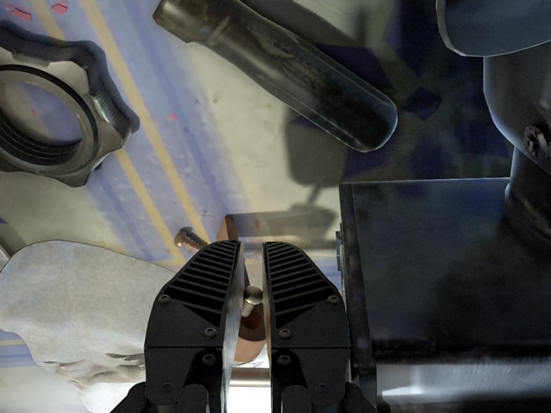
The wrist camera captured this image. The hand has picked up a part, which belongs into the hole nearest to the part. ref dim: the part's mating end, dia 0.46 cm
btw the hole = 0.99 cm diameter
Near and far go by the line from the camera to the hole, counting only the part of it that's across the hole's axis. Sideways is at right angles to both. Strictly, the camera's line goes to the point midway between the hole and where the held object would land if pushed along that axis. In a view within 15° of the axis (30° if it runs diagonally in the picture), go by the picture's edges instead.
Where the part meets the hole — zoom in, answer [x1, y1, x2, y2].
[190, 260, 290, 360]
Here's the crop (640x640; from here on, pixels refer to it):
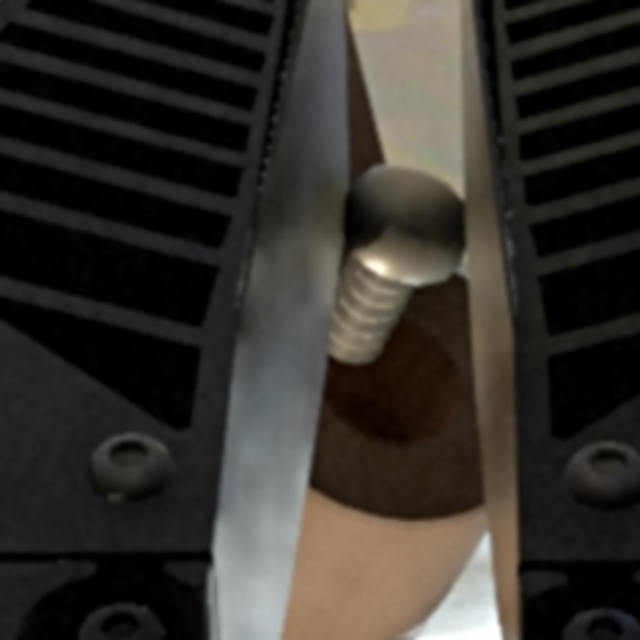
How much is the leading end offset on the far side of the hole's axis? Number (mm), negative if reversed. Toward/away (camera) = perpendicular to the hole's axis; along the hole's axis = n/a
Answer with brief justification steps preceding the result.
Leading end at [339, 352], hole at [388, 377]
Gap along the axis ≈ 2.1 mm
Pushed straight in, it lands at [329, 371]
Its miss has a component of 23.1 px closer to the camera
Scale that way ≈ 12.66 px/mm
Offset = 23.1 / 12.66 = 1.8 mm
Answer: -1.8
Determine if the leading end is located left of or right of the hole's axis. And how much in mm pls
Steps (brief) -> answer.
Leading end at [339, 352], hole at [388, 377]
Gap along the axis ≈ 2.1 mm
Pushed straight in, it lands at [329, 371]
Its miss has a component of 54.1 px left
Scale that way ≈ 15.69 px/mm
Offset = 54.1 / 15.69 = 3.4 mm
Answer: left, 3.4 mm
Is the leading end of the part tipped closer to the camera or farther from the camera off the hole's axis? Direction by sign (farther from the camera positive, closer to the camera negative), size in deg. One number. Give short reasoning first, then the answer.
If it were straight, the part would be seen about 38° from end-on
It's seen about 42° from end-on
Its rear end leans 42 - 38 = 4° farther from the camera, so its leading end points closer to the camera
Answer: -4
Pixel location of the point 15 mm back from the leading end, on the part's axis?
[416, 203]
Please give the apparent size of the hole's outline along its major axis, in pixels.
152 px
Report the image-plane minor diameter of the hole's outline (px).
122 px
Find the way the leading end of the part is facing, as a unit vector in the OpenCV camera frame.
[-0.35, 0.72, 0.60]
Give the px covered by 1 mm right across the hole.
15.6
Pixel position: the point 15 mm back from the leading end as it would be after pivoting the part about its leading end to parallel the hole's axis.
[413, 216]
